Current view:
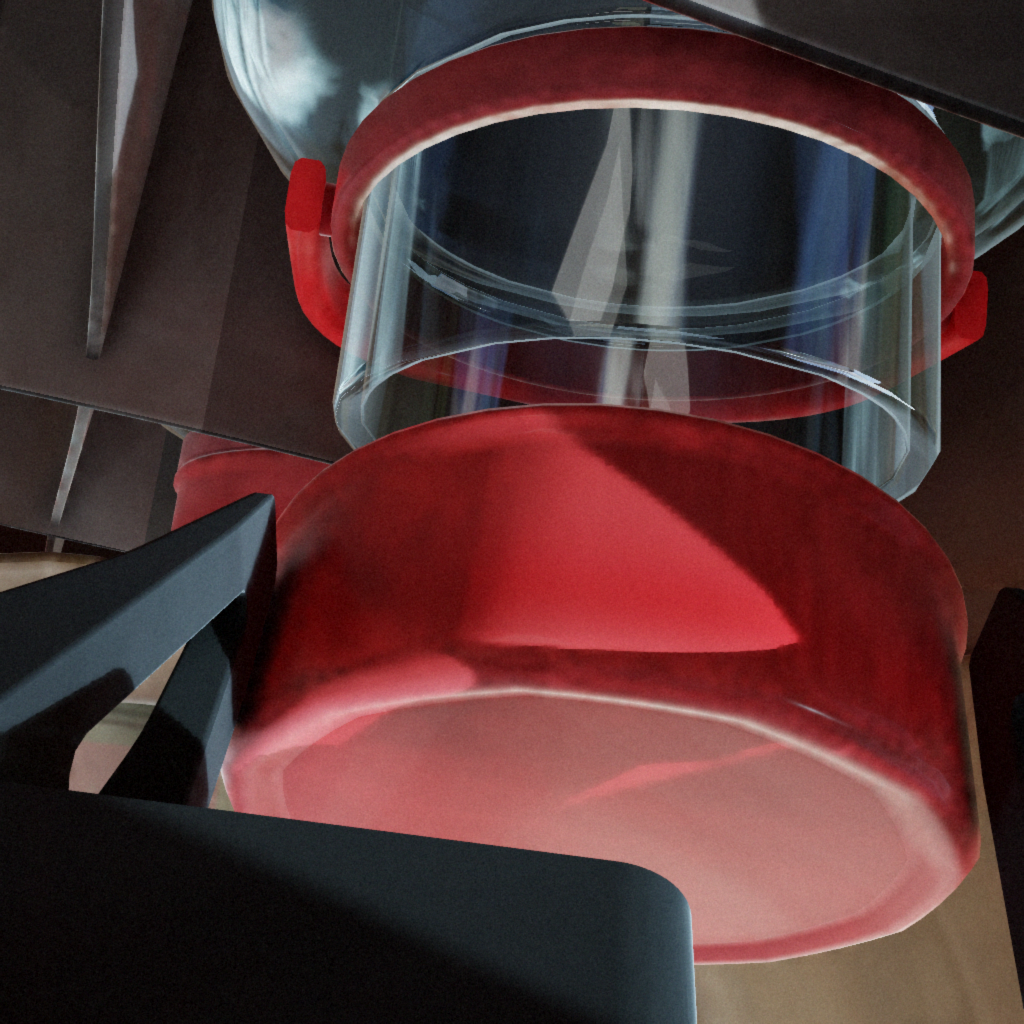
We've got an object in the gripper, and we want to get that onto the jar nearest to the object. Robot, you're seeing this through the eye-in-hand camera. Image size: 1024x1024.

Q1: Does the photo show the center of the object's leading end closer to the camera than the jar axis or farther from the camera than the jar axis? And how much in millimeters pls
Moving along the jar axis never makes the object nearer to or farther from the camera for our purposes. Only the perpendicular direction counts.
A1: 0 mm
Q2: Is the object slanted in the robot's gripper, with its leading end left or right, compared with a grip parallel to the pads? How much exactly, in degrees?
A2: right, 1 degree
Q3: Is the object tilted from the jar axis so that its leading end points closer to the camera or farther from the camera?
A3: farther
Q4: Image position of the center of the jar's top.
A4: (625, 461)
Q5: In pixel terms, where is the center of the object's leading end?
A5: (602, 633)
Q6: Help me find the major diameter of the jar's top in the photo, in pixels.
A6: 606 px
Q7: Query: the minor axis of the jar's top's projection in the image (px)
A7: 200 px
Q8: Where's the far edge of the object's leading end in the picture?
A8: (591, 776)
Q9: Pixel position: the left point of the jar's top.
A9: (338, 438)
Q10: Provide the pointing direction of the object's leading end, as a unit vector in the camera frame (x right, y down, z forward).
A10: [0.12, -0.79, 0.60]
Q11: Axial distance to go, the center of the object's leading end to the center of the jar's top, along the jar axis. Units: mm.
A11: 29 mm
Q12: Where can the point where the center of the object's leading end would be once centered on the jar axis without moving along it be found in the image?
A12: (611, 634)
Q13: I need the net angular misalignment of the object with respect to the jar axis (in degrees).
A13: 21 degrees
